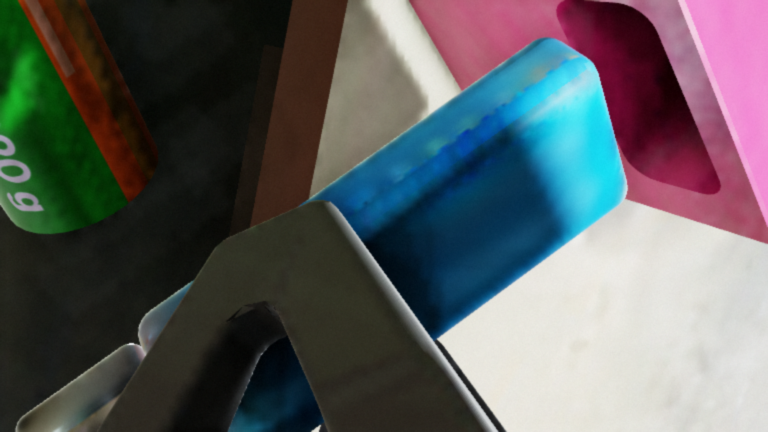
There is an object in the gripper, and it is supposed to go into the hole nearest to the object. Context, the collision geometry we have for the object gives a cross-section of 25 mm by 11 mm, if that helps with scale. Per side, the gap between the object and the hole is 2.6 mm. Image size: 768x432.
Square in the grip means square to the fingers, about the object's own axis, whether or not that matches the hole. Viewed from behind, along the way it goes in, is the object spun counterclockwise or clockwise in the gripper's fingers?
clockwise
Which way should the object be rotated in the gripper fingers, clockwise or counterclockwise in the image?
Counterclockwise
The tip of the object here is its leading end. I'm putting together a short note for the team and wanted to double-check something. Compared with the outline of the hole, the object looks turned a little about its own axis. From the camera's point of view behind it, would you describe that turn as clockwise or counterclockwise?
Clockwise
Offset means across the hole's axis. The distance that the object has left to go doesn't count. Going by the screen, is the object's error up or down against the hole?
The error is up on the screen.
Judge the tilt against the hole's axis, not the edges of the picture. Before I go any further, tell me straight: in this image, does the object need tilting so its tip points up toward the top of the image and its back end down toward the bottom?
Yes
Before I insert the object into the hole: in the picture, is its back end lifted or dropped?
Lifted
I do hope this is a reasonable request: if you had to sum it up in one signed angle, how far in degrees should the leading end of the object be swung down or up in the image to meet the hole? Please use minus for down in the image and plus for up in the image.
+9°
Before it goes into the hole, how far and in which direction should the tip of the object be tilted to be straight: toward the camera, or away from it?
7° away from the camera
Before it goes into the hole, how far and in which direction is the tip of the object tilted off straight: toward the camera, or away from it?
7° toward the camera
